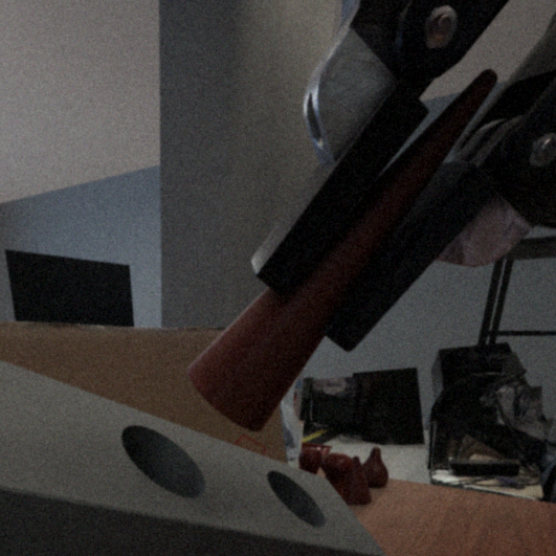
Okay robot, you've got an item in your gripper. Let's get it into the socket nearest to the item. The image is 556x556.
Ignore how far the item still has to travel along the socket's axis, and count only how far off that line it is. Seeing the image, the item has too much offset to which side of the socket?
The right
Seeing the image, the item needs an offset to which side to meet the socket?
The left
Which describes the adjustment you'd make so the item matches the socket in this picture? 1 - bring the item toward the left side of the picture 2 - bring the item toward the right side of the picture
1
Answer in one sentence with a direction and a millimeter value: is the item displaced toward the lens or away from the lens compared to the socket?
It is displaced 4.8 mm toward the lens.
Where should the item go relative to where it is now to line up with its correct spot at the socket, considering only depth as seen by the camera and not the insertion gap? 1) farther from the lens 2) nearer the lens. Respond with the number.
1
